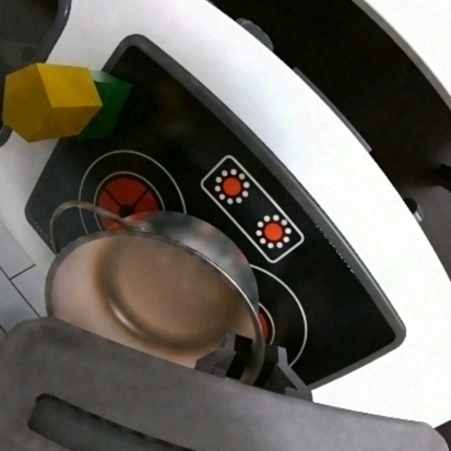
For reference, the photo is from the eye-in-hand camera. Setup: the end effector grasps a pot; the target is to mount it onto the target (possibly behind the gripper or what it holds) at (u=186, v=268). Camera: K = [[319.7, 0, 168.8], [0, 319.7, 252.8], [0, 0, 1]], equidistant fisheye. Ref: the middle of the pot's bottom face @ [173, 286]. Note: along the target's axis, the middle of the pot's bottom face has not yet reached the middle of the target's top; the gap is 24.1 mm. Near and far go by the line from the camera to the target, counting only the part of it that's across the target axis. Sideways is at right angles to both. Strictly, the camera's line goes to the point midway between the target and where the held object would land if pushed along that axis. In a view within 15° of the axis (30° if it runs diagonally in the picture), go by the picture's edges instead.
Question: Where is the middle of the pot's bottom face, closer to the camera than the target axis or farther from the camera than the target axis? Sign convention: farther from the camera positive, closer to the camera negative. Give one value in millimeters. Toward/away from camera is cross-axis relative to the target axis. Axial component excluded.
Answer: 0.0

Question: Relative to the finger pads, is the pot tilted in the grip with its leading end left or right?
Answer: right

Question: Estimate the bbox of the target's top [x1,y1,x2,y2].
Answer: [28, 41, 399, 419]

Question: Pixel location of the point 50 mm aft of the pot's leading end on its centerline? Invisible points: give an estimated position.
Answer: [144, 337]

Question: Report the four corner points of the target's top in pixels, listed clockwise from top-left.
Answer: [131, 41], [399, 338], [220, 419], [28, 213]

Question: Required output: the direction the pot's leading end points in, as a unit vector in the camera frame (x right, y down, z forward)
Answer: [0.31, -0.45, 0.84]

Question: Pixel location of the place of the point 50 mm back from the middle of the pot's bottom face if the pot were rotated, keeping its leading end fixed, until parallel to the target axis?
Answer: [133, 330]

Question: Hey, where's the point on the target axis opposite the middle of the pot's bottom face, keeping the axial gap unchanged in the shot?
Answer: [171, 284]

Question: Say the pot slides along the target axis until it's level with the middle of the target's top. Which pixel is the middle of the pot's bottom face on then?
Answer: [188, 270]
